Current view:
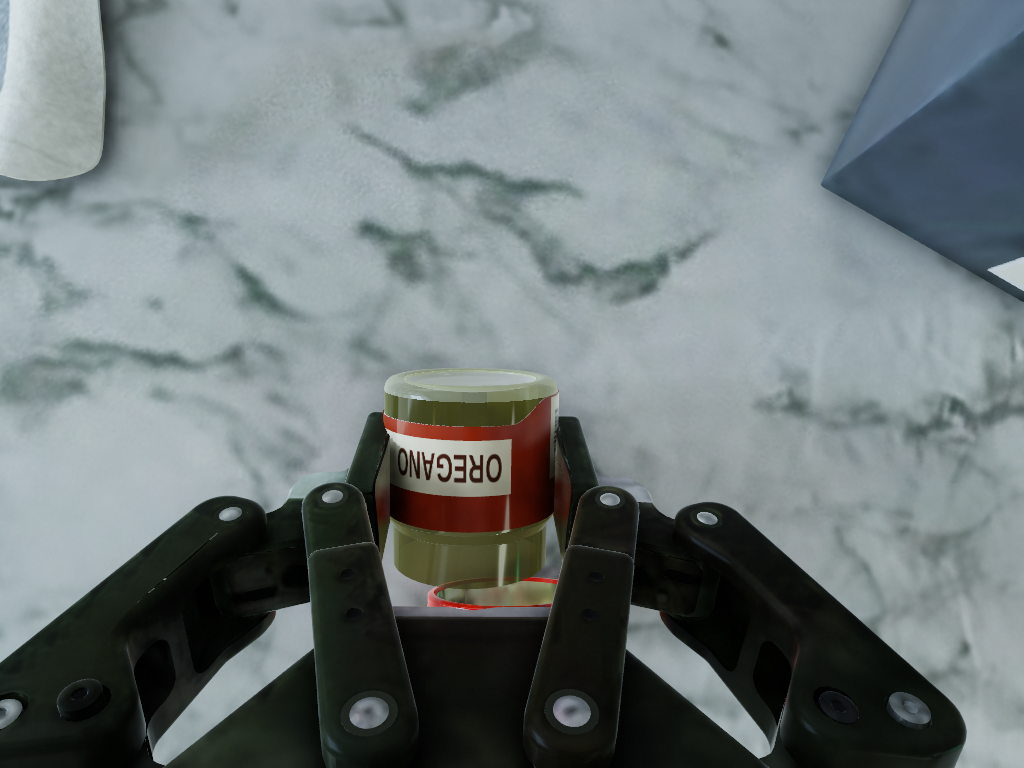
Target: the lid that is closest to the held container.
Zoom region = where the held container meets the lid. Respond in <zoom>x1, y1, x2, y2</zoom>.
<zoom>200, 280, 650, 730</zoom>
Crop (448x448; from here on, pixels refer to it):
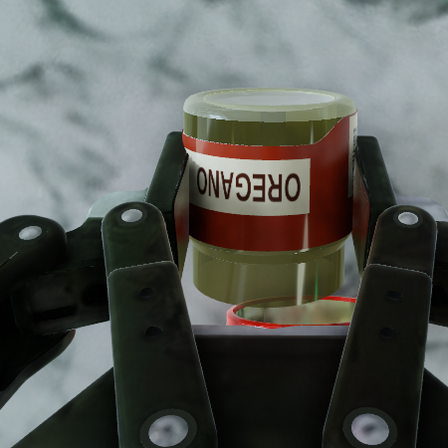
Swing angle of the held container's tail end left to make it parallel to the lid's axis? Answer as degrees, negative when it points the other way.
+1
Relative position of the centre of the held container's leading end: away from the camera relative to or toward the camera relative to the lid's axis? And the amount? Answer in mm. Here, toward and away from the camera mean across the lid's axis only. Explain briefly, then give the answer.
Leading end at x=269, y=275, lid at x=307, y=309
Gap along the axis ≈ 9.9 mm
Pushed straight in, it lands at x=269, y=313
Its miss has a component of 4.0 px toward the camera
Scale that way ≈ 0.75 px/mm
Offset = 4.0 / 0.75 = 5.3 mm
=> toward, 5.3 mm
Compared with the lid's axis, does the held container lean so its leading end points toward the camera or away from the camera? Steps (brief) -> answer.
If it were straight, the held container would be seen about 82° from end-on
It's seen about 68° from end-on
Its tail end leans 82 - 68 = 14° toward the camera, so its leading end points away from the camera
=> away
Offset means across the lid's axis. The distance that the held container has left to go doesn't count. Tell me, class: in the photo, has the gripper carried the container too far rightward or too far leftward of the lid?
It has carried it too far leftward.
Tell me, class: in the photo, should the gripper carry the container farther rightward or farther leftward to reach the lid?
It should carry it farther rightward.
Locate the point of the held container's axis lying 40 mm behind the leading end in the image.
x=269, y=128
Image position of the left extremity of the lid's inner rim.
x=232, y=310
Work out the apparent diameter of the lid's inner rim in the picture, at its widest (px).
149 px
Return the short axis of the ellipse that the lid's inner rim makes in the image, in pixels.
30 px
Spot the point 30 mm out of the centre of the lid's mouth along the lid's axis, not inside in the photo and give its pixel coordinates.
x=305, y=198
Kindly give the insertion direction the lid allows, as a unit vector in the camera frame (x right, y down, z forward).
[0.01, 0.99, -0.10]
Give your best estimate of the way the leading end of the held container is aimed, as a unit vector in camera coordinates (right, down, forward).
[-0.01, 0.99, 0.14]
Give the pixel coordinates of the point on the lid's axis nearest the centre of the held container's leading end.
x=306, y=272
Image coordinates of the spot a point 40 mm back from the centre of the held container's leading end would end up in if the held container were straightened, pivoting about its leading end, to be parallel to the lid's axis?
x=268, y=126
